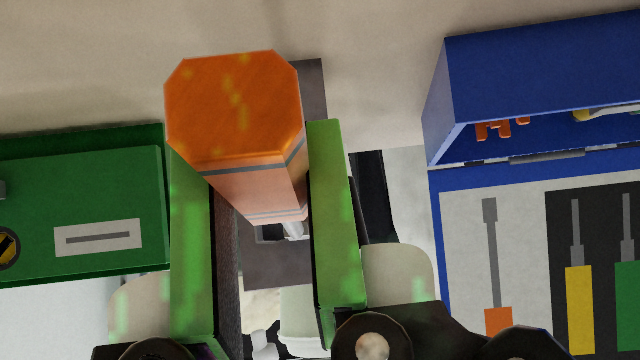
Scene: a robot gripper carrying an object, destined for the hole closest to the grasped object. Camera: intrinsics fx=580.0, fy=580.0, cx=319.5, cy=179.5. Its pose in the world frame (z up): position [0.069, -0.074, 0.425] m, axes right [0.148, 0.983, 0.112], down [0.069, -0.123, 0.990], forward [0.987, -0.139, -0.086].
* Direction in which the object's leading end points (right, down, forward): [0.02, 0.20, 0.98]
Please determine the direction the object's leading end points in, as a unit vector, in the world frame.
[0.98, -0.14, 0.12]
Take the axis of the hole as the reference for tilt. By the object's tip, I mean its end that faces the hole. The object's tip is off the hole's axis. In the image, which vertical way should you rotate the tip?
Up
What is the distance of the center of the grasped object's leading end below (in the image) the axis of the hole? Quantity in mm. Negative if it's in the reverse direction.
3.0
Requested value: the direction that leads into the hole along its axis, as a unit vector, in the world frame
[0.99, -0.16, 0.00]
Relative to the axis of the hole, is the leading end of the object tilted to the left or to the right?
Right
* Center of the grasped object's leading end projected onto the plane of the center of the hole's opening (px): (299, 237)
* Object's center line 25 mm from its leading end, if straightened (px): (298, 238)
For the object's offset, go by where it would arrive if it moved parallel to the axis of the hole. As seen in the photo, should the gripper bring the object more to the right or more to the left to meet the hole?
It should bring it more to the left.
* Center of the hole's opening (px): (272, 230)
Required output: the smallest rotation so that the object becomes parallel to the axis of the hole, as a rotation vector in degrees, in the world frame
[1, 7, -1]
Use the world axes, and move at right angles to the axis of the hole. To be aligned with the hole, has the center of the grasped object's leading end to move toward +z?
No
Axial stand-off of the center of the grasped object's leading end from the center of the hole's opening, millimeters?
Hard to tell when looking along the axis: about 0 to 9 mm. A side view would help.
